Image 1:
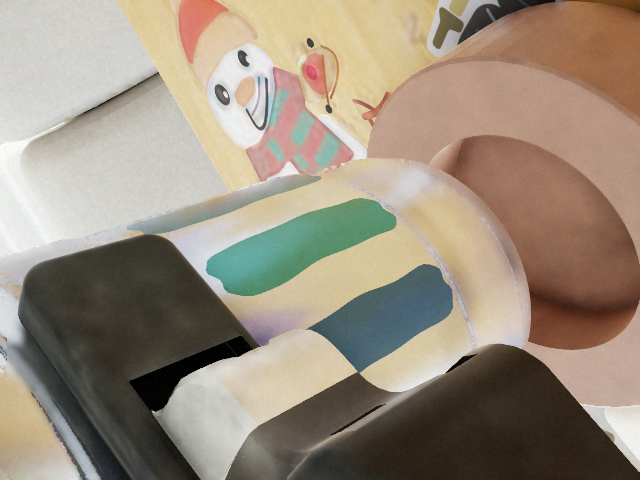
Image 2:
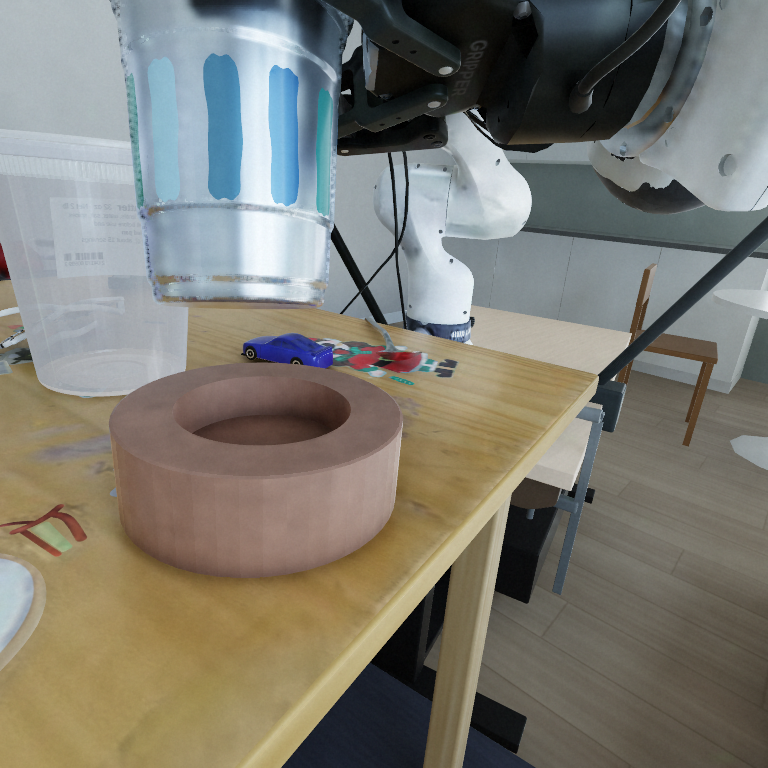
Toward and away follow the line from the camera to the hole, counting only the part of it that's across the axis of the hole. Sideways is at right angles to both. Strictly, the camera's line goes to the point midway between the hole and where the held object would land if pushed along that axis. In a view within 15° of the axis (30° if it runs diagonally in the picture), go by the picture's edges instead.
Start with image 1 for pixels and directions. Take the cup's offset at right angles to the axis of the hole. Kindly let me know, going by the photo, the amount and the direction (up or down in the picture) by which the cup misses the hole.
Up, 12.1 mm
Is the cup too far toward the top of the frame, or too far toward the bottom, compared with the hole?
Too far toward the top
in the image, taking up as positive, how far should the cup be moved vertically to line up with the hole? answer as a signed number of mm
-12.1 mm
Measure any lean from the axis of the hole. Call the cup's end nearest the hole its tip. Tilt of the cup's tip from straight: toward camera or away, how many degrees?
Away, 14°
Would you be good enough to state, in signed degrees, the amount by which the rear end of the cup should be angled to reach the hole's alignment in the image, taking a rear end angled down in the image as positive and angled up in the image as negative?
+6°
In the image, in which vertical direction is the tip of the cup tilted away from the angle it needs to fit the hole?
Down
